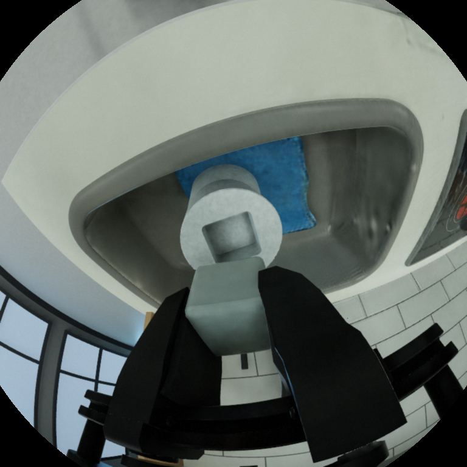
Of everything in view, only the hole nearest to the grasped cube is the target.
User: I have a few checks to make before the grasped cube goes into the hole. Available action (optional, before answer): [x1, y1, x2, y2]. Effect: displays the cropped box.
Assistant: [130, 150, 340, 360]
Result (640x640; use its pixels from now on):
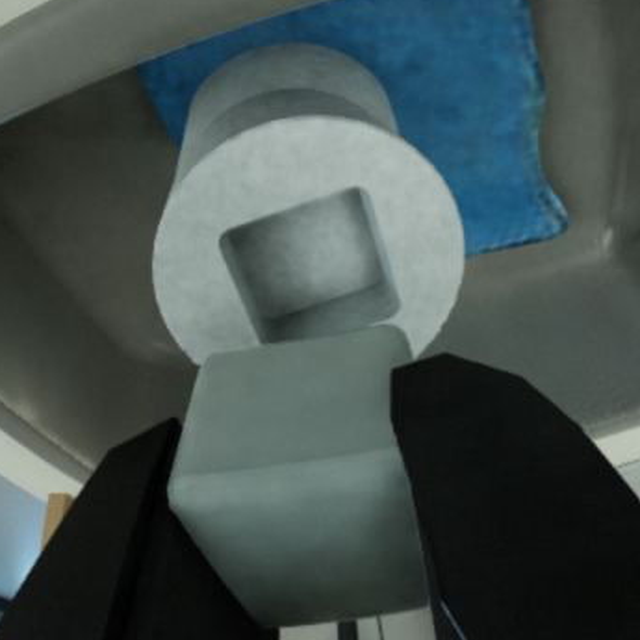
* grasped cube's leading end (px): (318, 412)
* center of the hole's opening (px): (313, 276)
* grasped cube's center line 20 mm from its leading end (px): (321, 533)
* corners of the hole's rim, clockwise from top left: (213, 234), (365, 181), (403, 313), (267, 360)
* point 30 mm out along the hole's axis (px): (341, 373)
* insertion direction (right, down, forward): [-0.13, -0.40, 0.91]
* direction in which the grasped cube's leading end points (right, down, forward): [-0.01, -0.39, 0.92]
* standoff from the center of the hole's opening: 35.3 mm
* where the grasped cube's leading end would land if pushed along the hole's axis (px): (292, 288)

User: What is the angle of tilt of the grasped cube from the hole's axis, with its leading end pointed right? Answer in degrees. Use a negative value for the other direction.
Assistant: +6

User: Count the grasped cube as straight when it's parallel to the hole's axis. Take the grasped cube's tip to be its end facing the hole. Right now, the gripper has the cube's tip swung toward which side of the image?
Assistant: Right

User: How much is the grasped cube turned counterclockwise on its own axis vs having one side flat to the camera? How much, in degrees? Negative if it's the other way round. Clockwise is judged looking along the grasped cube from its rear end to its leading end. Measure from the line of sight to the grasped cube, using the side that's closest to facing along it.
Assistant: +10

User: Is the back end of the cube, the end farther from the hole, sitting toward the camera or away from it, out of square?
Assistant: Toward the camera

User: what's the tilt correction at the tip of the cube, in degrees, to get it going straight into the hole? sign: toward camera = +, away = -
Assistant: +2°

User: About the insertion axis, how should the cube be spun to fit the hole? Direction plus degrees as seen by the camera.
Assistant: CCW 6°

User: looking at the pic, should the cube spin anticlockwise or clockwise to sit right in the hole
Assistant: anticlockwise

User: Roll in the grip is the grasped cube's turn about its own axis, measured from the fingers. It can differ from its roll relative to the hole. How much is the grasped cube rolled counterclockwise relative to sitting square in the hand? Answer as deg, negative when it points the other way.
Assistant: -8

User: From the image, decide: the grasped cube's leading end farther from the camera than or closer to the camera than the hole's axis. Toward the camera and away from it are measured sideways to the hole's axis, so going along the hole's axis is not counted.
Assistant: farther
